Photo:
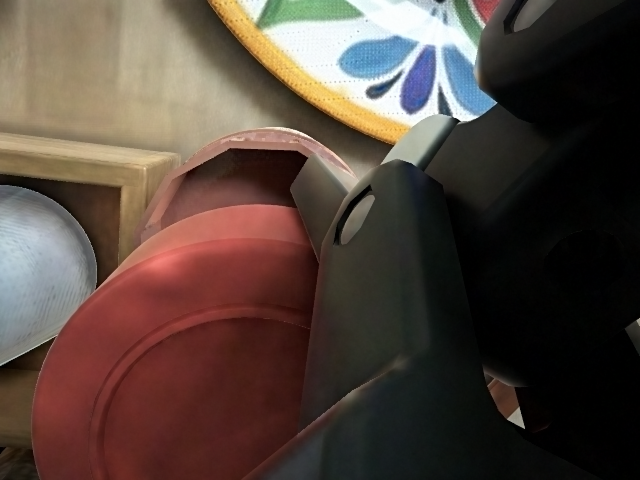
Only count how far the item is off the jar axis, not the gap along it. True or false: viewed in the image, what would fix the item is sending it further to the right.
False
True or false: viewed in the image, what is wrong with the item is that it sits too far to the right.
True
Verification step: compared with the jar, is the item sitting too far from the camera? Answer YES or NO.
YES
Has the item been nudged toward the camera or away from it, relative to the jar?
Away from it
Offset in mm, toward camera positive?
-12 mm
